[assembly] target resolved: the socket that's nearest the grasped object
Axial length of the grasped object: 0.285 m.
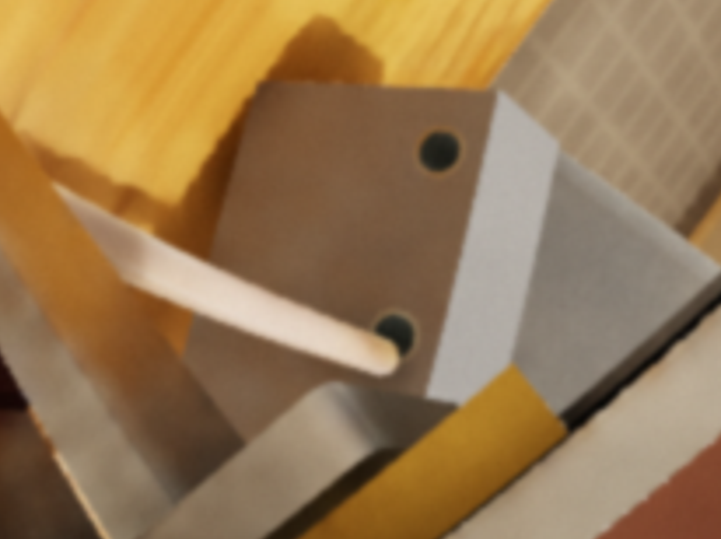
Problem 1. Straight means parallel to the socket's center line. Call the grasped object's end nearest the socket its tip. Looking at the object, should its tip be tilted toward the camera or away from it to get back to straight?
toward
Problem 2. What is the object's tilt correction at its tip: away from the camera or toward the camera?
The tip needs 5.1° toward the camera.
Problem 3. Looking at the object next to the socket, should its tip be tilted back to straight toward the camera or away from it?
Its tip should be tilted back toward the camera.
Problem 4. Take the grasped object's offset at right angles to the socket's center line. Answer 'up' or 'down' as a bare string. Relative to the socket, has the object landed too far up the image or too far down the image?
down
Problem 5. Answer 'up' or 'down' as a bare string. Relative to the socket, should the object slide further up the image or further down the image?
up
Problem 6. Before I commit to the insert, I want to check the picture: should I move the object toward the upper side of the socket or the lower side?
Move it toward the upper side in the picture.
